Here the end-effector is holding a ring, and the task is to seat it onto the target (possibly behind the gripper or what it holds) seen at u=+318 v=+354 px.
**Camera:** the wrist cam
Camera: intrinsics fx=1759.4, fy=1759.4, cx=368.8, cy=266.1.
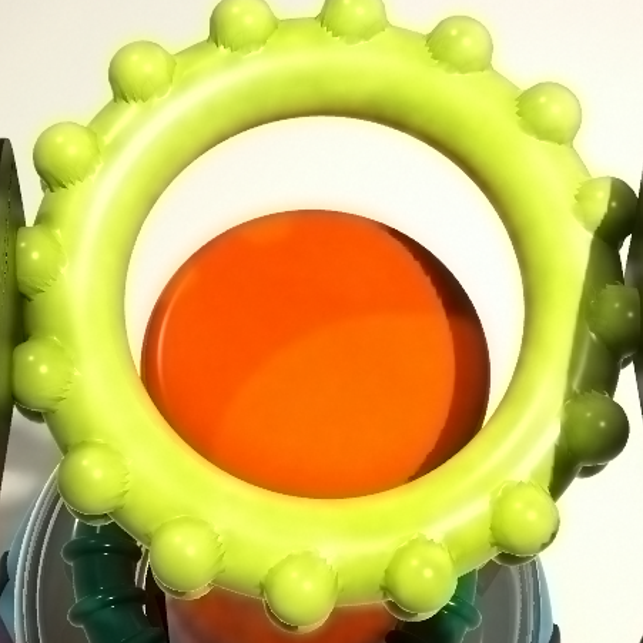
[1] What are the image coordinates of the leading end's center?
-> [324, 318]
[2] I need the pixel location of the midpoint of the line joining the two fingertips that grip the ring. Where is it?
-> [326, 169]
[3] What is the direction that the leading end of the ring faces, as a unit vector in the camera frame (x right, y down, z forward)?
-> [-0.05, 0.26, 0.97]
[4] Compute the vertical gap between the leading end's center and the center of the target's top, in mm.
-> 10.1 mm
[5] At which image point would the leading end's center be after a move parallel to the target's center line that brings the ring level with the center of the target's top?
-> [318, 355]
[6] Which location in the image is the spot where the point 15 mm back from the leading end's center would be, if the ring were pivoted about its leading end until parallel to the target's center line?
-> [333, 256]
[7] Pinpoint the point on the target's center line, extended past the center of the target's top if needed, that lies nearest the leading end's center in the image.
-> [324, 317]
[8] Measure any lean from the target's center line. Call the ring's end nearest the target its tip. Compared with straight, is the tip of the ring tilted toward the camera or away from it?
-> The tip is tilted 12° away from the camera.
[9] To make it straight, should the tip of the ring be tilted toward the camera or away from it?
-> The tip should be tilted 12° toward the camera.
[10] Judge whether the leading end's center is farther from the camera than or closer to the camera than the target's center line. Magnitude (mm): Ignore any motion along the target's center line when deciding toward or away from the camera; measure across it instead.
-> closer, 0.1 mm
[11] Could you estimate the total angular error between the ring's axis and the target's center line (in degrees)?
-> 12 deg
